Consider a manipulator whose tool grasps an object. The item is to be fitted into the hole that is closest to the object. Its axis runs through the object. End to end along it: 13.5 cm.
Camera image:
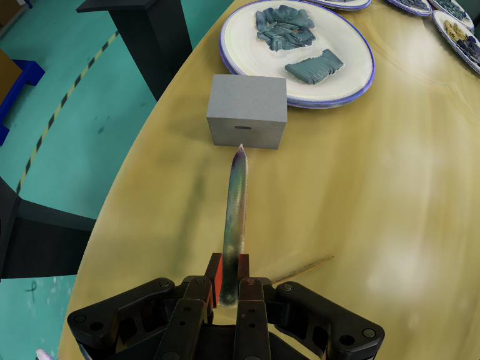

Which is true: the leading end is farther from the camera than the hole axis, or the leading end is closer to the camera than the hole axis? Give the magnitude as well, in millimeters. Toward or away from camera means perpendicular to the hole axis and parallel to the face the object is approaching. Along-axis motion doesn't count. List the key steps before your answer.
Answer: Leading end at [241, 143], hole at [242, 127]
Gap along the axis ≈ 13.1 mm
Pushed straight in, it lands at [242, 130]
Its miss has a component of 2.8 px farther from the camera
Scale that way ≈ 0.53 px/mm
Offset = 2.8 / 0.53 = 5.3 mm
Answer: farther, 5.3 mm

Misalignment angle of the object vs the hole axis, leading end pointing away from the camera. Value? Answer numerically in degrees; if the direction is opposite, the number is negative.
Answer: +9
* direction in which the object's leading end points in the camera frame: [0.07, -0.91, 0.41]
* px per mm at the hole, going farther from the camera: 0.5
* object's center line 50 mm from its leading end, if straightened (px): [236, 199]
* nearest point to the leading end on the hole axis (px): [241, 141]
